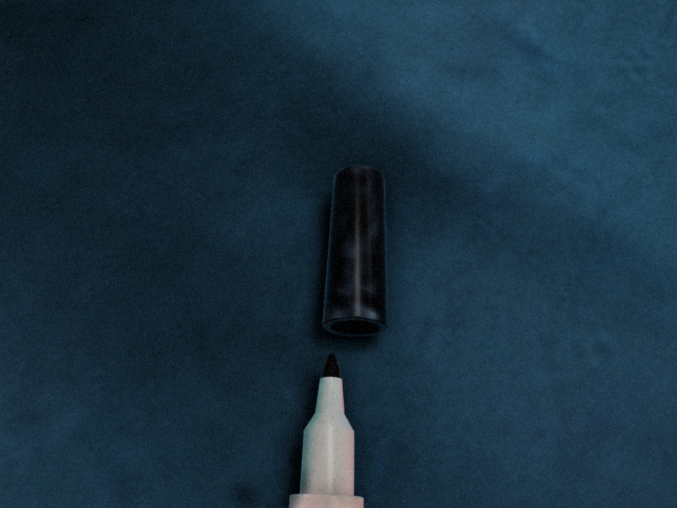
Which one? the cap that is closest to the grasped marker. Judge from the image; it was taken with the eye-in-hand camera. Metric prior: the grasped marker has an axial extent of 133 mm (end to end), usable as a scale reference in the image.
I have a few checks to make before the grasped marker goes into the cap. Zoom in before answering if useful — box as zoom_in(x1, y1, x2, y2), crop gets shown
zoom_in(150, 258, 400, 508)
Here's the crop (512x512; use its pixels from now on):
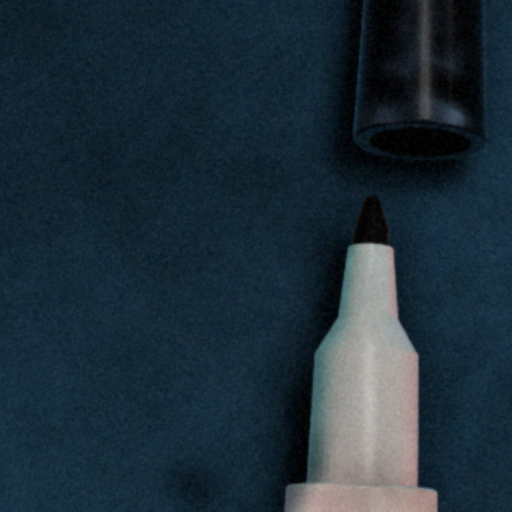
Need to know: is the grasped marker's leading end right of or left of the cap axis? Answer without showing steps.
left
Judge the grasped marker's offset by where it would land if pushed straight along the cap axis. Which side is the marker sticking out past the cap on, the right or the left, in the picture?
left
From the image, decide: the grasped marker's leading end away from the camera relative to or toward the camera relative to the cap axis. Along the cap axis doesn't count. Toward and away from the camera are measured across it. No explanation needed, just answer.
toward
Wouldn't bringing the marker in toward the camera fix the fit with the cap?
No
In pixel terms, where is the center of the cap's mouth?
(420, 142)
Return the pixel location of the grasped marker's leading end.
(372, 197)
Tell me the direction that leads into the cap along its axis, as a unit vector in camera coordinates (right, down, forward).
[0.04, -0.92, 0.39]
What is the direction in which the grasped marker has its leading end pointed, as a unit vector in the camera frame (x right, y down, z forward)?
[0.03, -0.92, 0.39]
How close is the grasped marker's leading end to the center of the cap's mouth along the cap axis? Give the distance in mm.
8.1 mm
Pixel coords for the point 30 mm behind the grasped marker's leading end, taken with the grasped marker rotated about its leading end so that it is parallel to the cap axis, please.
(361, 468)
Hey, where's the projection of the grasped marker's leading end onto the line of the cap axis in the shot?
(418, 207)
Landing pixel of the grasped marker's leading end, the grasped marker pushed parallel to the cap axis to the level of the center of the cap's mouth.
(375, 131)
